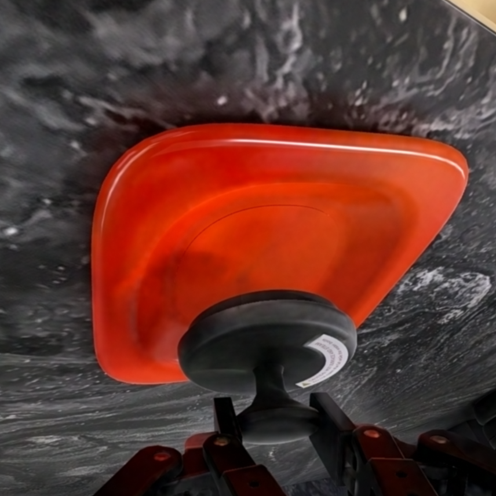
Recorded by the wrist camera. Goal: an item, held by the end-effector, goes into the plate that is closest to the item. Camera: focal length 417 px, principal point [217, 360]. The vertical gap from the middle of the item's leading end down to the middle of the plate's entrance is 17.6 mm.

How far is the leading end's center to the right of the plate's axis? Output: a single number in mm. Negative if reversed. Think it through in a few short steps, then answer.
Leading end at [263, 333], plate at [265, 298]
Gap along the axis ≈ 17.6 mm
Pushed straight in, it lands at [251, 302]
Its miss has a component of 14.9 px to the left
Scale that way ≈ 2.22 px/mm
Offset = 14.9 / 2.22 = 6.7 mm
Answer: -6.7
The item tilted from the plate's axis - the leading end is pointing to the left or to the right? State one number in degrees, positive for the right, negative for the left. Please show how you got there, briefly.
Leading end at [263, 333]
30 mm back along its center line: [271, 398]
If it were straight, that would be at [287, 394]
The difference has a component of 15.8 px to the left
At about 2.49 px/mm, that's 15.8 / 2.49 = 6.3 mm
Its back end leans asin(6.3 / 30) = 12° that way, so its leading end points to the right
Answer: 12
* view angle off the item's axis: 62 degrees
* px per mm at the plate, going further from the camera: 1.2
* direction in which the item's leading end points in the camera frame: [-0.07, -0.90, 0.42]
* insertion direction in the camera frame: [-0.27, -0.84, 0.47]
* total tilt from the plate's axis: 12 degrees
